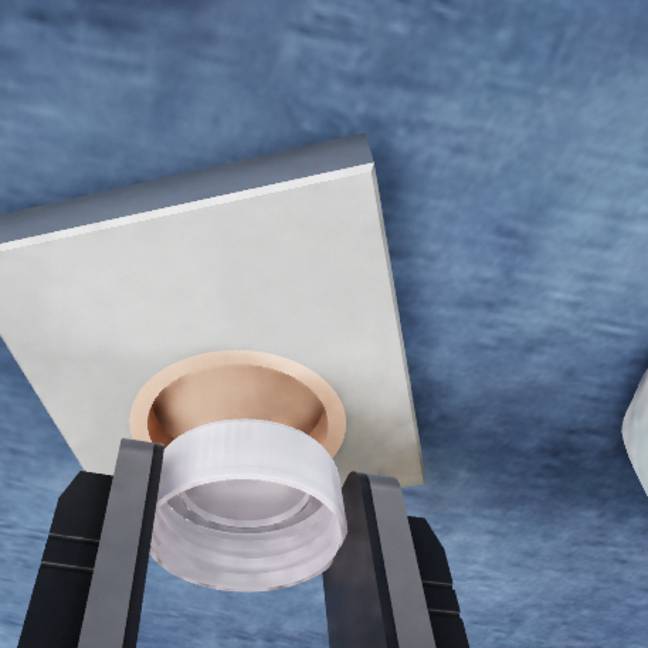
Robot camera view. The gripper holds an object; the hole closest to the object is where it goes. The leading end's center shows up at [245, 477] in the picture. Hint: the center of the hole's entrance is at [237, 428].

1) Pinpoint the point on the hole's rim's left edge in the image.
[147, 427]
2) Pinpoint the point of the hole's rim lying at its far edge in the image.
[237, 484]
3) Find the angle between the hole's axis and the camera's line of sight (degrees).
50 degrees
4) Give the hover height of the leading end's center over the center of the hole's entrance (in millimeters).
18.1 mm
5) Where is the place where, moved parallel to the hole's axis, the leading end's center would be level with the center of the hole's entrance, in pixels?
[246, 398]
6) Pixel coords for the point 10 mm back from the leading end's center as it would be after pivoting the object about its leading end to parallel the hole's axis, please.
[245, 530]
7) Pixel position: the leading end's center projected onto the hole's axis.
[236, 508]
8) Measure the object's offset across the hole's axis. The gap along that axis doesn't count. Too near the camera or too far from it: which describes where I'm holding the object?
Too near the camera.
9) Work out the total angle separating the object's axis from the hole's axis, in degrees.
0 degrees
